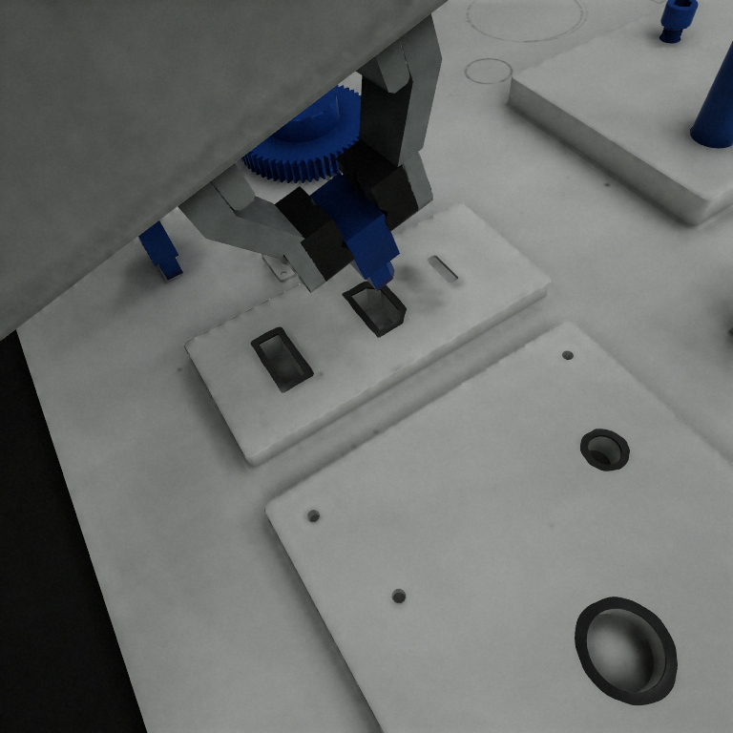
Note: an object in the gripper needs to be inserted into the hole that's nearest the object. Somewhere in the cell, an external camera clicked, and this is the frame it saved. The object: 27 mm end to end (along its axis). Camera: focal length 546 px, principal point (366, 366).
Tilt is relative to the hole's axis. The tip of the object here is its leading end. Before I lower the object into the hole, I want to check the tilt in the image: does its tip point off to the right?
Yes
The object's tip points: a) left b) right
b
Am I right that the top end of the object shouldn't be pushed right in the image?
No
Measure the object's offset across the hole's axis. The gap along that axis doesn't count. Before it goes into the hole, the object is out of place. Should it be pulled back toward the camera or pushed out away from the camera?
Pushed out
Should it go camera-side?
No.
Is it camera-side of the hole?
Yes.
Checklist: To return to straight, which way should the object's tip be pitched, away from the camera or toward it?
The tip should be pitched 6.3° toward the camera.
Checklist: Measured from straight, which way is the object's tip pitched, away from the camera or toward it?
The tip is pitched 6.3° away from the camera.
